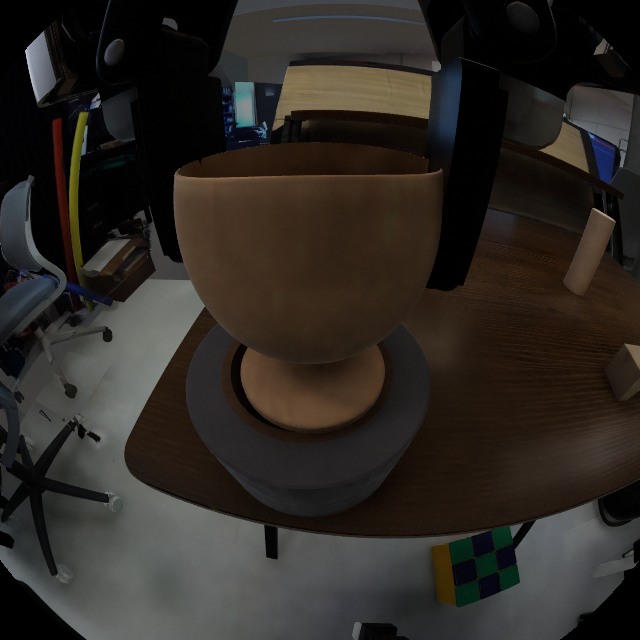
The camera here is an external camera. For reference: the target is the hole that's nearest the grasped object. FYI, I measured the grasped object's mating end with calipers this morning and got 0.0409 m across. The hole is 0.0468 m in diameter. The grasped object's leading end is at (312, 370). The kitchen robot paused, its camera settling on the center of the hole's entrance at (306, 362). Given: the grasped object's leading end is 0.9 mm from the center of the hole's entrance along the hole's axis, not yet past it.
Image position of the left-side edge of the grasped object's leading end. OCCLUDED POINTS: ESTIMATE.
(243, 372)

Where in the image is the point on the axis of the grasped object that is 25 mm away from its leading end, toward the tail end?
(311, 302)

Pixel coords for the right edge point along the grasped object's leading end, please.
(381, 366)

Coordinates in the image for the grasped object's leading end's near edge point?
(316, 434)

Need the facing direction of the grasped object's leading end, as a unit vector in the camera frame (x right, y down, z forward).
[0.00, 0.75, 0.66]

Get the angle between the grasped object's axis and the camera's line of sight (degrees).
38

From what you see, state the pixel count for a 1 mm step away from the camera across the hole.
2.5

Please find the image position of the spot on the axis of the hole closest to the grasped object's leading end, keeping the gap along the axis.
(306, 360)

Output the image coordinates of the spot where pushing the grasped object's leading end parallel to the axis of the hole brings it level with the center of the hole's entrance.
(312, 372)

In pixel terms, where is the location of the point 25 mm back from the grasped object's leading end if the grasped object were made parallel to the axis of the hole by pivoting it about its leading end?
(310, 301)

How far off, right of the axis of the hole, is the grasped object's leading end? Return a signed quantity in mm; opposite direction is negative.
1.7

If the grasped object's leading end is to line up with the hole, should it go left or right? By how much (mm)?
1.7 mm left

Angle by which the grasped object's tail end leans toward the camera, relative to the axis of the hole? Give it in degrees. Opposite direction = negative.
0

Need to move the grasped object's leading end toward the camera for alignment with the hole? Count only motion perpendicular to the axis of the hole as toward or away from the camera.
no

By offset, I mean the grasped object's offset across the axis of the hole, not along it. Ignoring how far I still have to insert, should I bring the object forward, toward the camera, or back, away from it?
I should bring it back.
